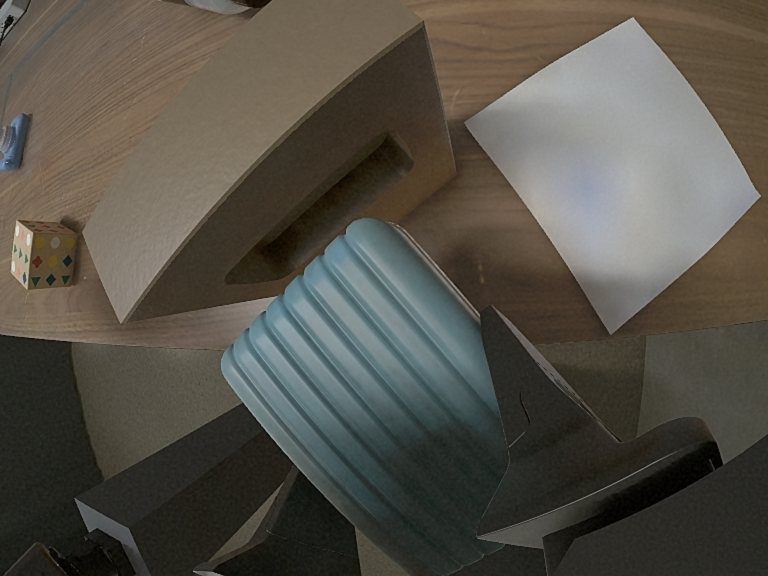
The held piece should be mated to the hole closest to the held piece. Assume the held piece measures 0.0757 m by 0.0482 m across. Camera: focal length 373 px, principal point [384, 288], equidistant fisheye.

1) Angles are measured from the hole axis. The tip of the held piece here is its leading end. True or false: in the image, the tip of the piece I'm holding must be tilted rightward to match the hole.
True

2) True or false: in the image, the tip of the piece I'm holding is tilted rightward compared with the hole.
False

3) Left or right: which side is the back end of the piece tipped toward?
Right

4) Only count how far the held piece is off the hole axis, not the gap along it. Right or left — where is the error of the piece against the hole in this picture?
Left

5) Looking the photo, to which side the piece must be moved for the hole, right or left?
Right

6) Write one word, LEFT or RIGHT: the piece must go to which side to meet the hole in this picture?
RIGHT

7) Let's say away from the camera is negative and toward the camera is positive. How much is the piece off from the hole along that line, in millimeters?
+1.7 mm

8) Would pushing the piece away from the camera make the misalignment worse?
No

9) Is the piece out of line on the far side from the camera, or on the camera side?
On the camera side, 1.7 mm.
